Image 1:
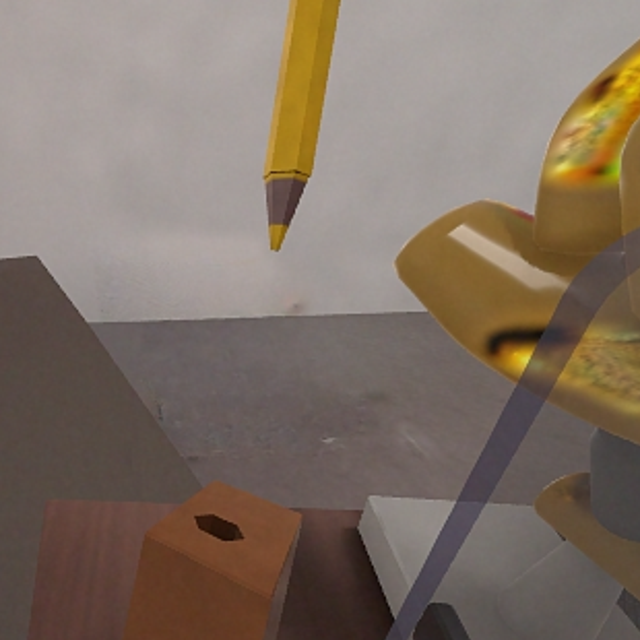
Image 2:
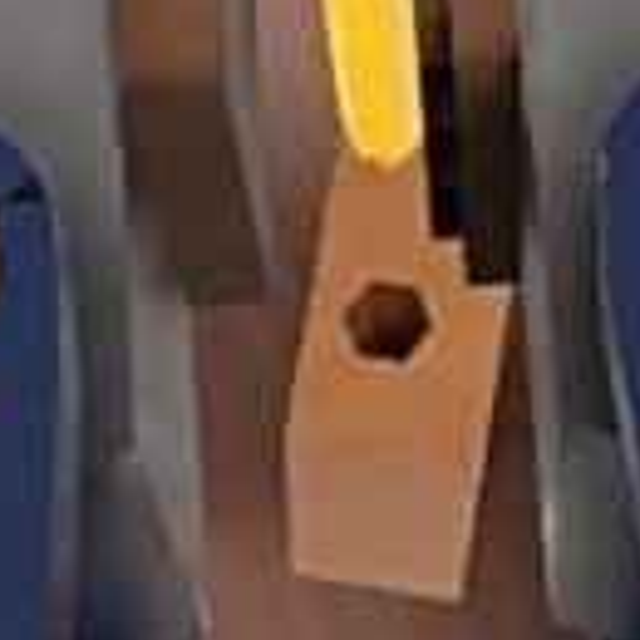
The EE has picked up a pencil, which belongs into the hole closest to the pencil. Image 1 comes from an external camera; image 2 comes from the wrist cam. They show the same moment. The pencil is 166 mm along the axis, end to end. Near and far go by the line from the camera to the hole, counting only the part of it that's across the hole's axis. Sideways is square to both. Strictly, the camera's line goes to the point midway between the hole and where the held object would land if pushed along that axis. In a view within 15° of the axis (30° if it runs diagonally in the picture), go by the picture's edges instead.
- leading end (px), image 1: [274, 250]
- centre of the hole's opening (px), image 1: [218, 527]
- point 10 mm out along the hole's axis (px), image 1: [230, 472]
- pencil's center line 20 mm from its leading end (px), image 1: [294, 126]
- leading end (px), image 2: [391, 162]
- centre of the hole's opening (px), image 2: [387, 321]
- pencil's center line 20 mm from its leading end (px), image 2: [383, 91]
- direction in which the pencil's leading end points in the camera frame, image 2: [0.12, 0.23, 0.97]
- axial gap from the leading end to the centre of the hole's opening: 49.4 mm
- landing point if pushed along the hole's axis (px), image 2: [383, 352]
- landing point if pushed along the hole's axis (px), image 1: [213, 533]

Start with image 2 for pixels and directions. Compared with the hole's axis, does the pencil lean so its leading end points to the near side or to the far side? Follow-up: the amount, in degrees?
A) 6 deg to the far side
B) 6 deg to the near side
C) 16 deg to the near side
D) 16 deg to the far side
A

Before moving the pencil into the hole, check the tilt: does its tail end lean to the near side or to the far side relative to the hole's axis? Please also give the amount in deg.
6 deg to the near side

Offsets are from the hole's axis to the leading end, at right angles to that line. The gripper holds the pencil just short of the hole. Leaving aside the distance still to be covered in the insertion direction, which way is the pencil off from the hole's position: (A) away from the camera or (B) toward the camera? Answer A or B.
B

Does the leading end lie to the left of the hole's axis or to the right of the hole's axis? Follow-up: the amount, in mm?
0.3 mm left
